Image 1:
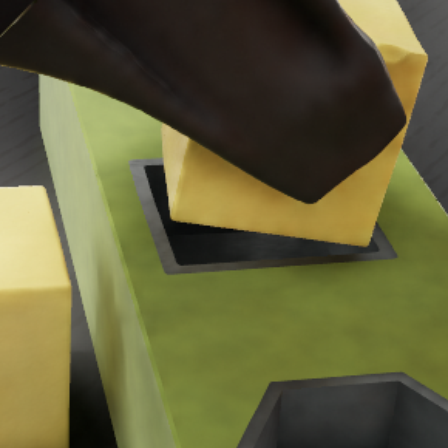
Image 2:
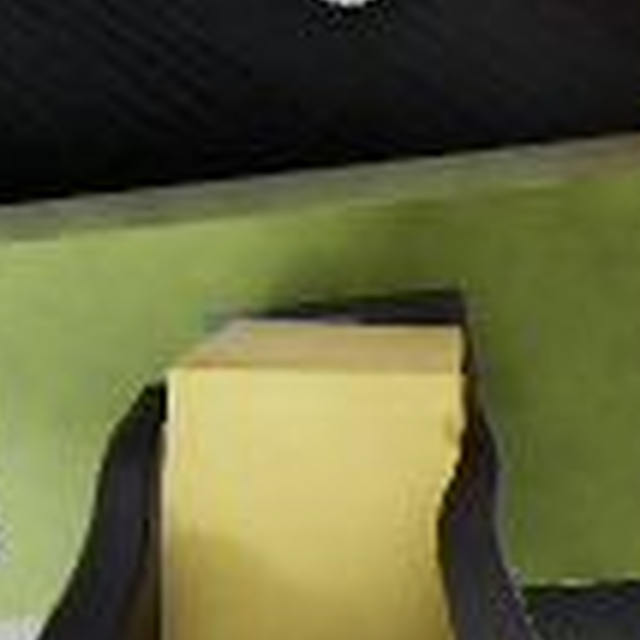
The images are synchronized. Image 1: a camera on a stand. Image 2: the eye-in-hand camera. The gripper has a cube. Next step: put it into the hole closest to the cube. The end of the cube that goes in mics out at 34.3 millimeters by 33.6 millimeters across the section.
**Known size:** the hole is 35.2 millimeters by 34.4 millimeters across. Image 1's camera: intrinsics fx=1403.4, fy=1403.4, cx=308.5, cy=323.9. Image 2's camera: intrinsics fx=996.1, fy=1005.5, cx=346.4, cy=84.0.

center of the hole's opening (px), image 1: (256, 207)
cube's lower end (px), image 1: (260, 187)
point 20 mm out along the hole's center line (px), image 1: (265, 100)
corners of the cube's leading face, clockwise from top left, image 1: (158, 128), (337, 157), (369, 251), (169, 221)
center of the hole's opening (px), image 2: (348, 431)
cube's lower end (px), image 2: (346, 441)
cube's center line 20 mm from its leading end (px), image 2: (330, 485)
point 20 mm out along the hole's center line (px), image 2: (333, 496)
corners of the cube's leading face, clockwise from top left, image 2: (232, 319), (466, 326), (465, 568), (227, 555)
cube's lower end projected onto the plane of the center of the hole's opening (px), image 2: (349, 429)
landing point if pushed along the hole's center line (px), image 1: (258, 208)
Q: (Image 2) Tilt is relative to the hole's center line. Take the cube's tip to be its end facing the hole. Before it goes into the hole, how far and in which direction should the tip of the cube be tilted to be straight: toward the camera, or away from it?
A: 8° toward the camera
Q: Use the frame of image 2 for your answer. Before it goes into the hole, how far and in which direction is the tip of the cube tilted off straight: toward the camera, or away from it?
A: 8° away from the camera
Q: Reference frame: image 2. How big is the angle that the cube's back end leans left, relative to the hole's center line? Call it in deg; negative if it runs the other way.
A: 2
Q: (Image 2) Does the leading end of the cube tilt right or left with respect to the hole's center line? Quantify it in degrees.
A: 2° right
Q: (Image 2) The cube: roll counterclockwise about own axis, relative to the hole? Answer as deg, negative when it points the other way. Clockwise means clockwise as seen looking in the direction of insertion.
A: -7
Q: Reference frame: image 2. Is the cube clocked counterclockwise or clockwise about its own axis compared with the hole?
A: clockwise
